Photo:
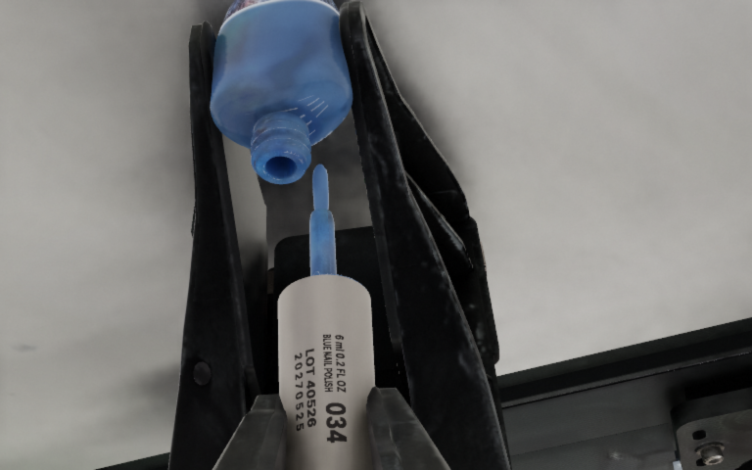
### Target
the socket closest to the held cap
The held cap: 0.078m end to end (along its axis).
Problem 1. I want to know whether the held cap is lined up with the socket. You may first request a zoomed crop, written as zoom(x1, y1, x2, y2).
zoom(200, 120, 400, 320)
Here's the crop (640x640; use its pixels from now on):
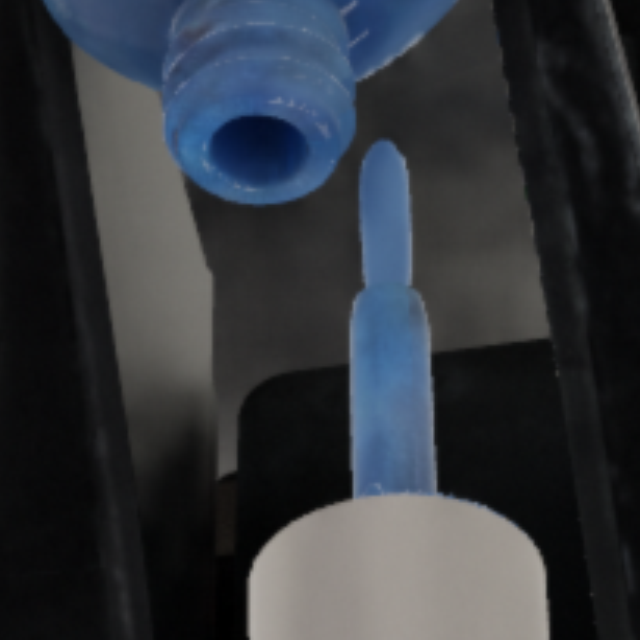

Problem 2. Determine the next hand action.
Move the held cap 8 mm left and 2 mm away from the camera. Then push it straight in.
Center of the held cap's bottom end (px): (383, 147)
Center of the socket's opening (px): (258, 151)
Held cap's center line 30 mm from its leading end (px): (395, 521)
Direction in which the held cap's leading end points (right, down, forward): [-0.07, -0.76, 0.64]
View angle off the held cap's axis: 45°
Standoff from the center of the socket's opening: 2 mm
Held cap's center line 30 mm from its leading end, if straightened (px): (400, 528)
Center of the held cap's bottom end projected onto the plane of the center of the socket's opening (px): (382, 128)
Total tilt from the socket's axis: 1°
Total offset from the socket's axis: 8 mm
